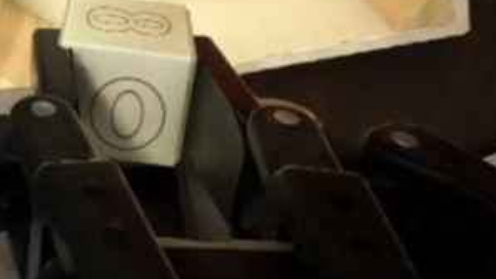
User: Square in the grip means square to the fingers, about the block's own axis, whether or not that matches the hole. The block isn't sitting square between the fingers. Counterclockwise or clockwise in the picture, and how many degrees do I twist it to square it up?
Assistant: Counterclockwise, 10°
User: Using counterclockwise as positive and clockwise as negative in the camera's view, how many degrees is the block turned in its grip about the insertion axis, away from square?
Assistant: -10°
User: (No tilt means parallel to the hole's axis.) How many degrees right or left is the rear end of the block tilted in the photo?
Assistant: 15° right.
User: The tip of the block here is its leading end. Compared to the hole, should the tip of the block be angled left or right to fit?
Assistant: Right.
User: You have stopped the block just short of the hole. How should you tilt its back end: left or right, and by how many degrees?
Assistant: Left, 15°
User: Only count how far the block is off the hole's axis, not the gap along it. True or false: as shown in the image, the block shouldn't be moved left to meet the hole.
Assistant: False
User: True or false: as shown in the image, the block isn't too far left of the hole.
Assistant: True
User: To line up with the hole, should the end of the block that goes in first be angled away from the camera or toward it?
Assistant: toward
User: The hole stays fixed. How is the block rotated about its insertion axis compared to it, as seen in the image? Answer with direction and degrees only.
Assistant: clockwise 3 degrees
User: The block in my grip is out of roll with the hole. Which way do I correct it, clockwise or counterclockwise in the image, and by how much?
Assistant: Counterclockwise, by 3°.
